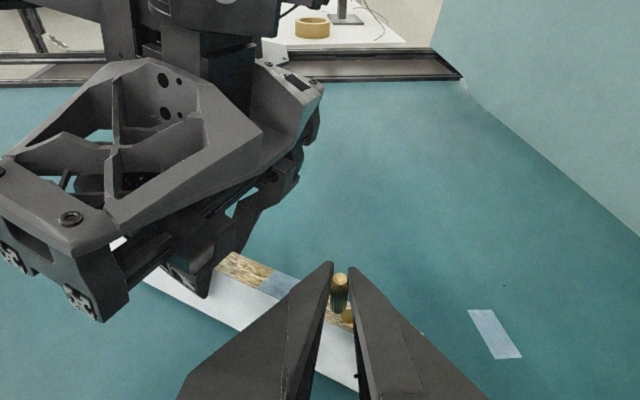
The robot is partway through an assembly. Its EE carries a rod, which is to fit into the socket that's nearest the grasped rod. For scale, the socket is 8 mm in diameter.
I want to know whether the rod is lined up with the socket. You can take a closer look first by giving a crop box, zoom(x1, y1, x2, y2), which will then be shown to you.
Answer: zoom(290, 260, 390, 360)
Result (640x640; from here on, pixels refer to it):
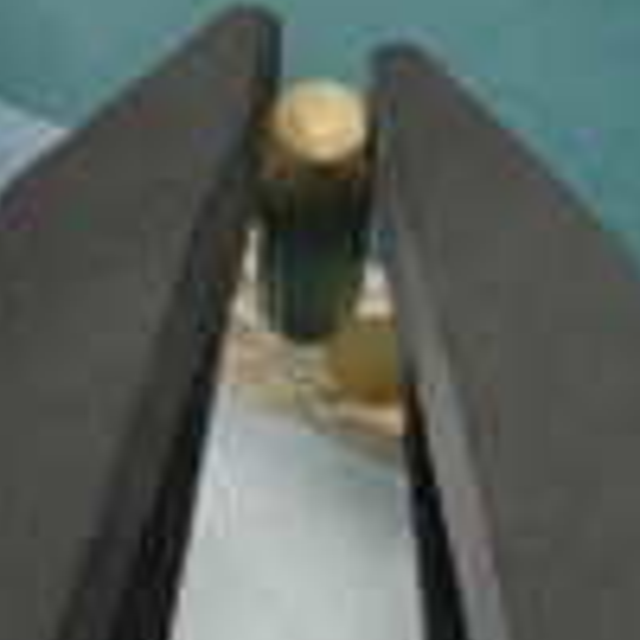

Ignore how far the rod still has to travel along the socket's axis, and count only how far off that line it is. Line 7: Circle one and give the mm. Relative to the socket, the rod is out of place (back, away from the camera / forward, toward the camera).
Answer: Forward, toward the camera, 3 mm

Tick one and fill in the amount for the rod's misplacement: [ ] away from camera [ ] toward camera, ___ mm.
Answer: Toward camera, 3 mm

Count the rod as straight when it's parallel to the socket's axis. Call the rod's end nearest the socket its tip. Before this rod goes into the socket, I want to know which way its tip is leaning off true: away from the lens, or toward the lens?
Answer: Away from the lens

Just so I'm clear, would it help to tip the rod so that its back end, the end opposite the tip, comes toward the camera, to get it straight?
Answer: No

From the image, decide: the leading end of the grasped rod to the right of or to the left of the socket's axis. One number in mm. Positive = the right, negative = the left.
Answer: -5

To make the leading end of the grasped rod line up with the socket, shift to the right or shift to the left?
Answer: right
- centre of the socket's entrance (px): (376, 360)
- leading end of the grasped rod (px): (308, 310)
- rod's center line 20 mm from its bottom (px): (318, 158)
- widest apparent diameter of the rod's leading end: 99 px
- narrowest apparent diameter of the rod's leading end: 89 px
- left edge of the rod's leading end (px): (259, 303)
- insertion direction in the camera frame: [-0.03, 0.79, 0.61]

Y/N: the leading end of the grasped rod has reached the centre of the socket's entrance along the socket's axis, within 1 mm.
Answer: no
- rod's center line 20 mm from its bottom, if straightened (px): (326, 133)
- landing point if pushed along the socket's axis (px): (301, 379)
